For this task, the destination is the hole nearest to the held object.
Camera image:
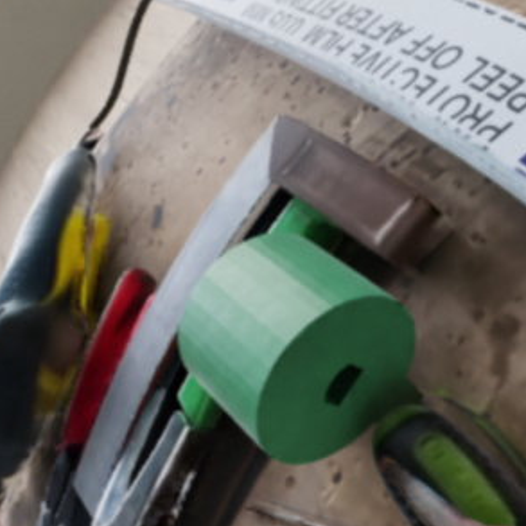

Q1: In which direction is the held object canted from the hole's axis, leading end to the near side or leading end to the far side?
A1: far side
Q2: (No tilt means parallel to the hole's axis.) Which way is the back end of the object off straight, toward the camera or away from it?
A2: Toward the camera, by 8°.
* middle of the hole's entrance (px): (341, 384)
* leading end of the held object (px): (382, 459)
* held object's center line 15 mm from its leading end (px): (413, 490)
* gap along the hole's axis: 2.89 cm
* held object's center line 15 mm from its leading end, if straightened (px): (417, 491)
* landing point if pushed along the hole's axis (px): (321, 404)
